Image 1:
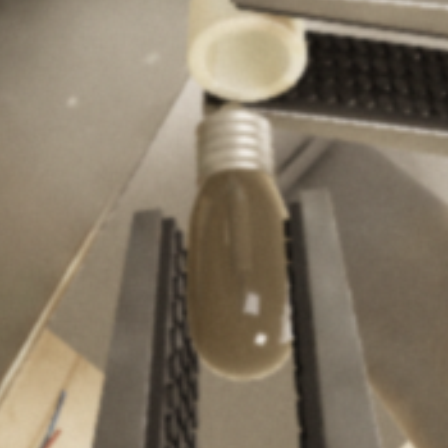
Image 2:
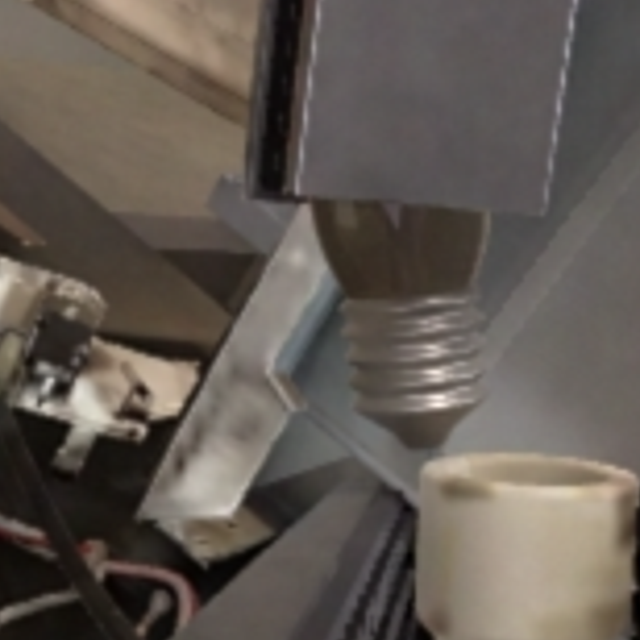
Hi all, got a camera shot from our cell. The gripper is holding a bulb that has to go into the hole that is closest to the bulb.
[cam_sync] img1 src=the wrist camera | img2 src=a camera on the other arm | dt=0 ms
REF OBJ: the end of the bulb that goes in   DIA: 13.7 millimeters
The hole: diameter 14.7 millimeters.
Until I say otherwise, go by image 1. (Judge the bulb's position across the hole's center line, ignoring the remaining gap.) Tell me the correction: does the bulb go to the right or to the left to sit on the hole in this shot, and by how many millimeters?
To the right, 2.8 millimeters
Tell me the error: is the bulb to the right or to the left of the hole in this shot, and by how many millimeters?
To the left, 2.8 millimeters
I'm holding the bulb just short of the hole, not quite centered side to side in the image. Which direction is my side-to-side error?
Leftward.
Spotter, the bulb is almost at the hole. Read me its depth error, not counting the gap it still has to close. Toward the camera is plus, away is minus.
-10.0 mm
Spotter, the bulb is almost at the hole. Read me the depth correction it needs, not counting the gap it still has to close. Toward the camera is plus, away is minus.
+10.0 mm
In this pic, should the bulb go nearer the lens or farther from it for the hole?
Nearer
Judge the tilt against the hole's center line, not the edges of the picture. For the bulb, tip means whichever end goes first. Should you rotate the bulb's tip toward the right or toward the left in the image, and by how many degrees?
Toward the right, 3°
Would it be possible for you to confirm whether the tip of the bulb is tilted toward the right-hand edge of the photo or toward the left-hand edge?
It is tilted toward the left-hand edge.
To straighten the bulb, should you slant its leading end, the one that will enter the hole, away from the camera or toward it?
away
